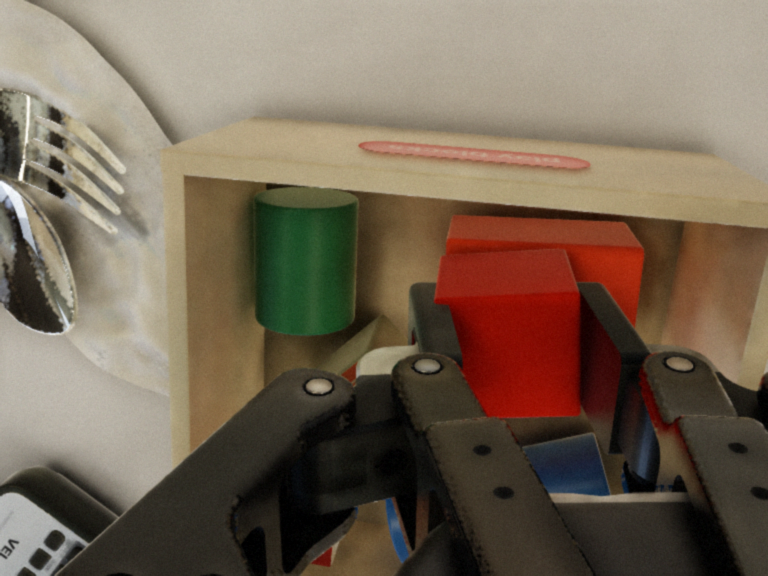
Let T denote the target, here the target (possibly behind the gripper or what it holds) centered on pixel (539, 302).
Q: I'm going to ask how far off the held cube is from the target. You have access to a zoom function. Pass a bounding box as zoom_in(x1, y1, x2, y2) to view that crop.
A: zoom_in(290, 120, 730, 560)
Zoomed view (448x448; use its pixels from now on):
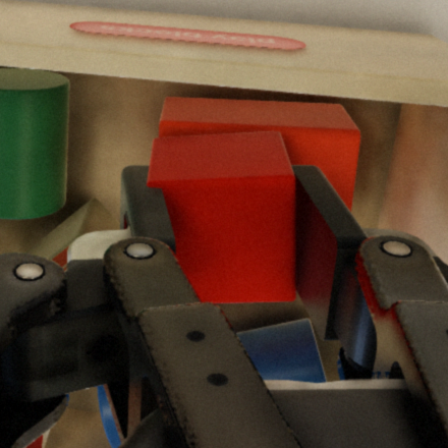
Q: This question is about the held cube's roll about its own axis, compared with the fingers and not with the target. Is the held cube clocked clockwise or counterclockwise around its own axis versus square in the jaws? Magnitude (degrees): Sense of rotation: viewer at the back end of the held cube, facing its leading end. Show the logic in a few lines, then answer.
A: Across its leading end, its midline runs from (156, 192) to (281, 187)
Square in the fingers, that would run from (156, 186) to (280, 193)
So it's rolled about 6° counterclockwise
Final answer: Counterclockwise, 6°
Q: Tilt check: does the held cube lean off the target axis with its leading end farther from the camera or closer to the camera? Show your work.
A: If it were straight, the held cube would be seen about 20° from end-on
It's seen about 23° from end-on
Its back end leans 23 - 20 = 3° farther from the camera, so its leading end points closer to the camera
Final answer: Closer
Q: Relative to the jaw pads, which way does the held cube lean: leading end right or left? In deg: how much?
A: Right, 8°
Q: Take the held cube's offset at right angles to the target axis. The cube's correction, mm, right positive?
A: 8.6 mm
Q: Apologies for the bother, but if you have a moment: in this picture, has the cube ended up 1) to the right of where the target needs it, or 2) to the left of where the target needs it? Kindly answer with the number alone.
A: 2
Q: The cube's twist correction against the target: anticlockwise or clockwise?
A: The twist correction is clockwise.
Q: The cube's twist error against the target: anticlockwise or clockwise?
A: The twist error is anticlockwise.
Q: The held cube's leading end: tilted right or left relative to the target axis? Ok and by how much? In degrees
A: Left, 1°
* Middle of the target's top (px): (253, 185)
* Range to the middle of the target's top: 19.0 cm
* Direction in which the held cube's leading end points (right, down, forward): [0.12, -0.37, 0.92]
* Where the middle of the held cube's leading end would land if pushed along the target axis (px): (218, 187)
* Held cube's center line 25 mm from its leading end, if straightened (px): (219, 229)
